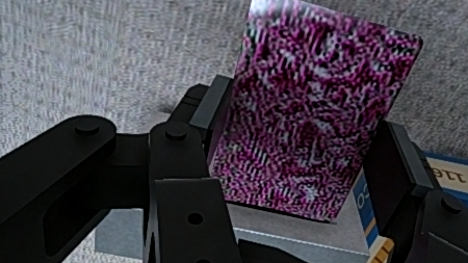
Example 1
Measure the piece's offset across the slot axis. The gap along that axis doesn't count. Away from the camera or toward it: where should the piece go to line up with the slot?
Away from it

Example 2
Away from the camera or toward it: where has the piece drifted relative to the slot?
Toward it

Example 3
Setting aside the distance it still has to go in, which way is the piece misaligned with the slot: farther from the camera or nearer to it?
Nearer
